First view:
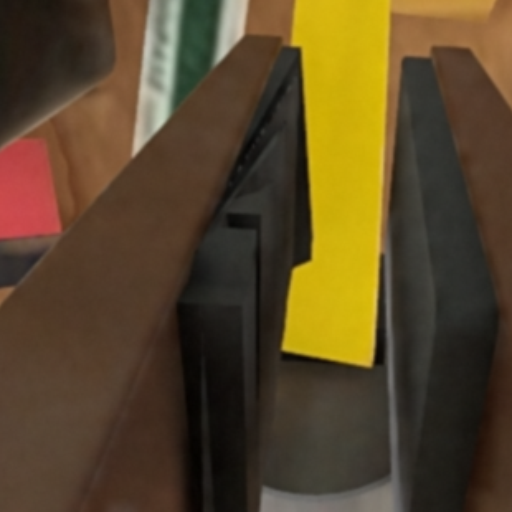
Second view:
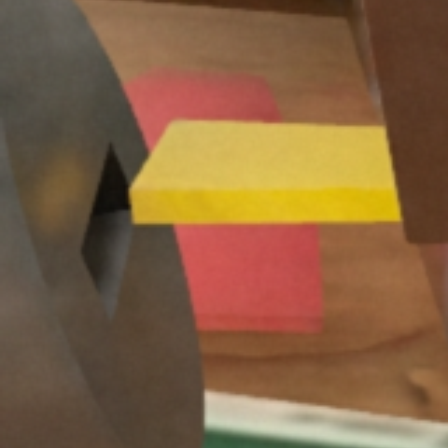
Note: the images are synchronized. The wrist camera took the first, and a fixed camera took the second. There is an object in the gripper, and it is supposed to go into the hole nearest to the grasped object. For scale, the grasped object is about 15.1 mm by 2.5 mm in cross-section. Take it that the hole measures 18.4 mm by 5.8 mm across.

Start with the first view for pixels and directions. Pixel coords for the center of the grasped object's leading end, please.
(317, 349)

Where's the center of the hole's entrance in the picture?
(322, 343)

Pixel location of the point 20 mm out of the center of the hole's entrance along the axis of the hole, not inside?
(316, 245)

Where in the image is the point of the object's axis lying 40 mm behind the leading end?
(339, 70)

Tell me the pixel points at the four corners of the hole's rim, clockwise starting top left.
(263, 324), (385, 329), (385, 365), (255, 359)

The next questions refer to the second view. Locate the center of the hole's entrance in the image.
(111, 228)

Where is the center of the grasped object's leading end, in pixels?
(153, 169)

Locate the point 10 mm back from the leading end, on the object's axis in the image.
(300, 171)

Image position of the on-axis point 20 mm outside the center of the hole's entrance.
(390, 171)

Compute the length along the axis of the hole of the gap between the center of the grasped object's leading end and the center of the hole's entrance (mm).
4 mm

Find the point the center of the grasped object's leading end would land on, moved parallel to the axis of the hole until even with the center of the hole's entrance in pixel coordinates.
(91, 181)

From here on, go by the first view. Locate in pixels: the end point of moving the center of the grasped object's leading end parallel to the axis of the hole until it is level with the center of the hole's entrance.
(318, 368)

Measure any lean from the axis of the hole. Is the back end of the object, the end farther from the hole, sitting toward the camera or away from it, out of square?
Away from it

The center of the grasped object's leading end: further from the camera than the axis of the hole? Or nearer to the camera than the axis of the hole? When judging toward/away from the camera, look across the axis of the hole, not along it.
nearer

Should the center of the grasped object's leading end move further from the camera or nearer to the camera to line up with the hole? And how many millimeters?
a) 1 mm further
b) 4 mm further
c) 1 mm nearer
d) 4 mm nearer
b

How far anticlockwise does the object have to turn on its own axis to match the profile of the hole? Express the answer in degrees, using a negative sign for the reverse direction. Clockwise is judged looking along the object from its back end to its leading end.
6

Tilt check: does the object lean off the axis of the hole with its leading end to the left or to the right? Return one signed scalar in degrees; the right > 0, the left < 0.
-7

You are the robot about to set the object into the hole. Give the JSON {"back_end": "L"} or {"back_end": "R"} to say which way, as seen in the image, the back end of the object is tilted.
{"back_end": "R"}

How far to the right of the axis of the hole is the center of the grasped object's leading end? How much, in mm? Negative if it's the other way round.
-1

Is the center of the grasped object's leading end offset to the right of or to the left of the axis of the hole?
left

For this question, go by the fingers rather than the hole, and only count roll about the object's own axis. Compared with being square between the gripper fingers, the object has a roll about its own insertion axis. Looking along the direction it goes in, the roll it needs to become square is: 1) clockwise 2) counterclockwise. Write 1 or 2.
2
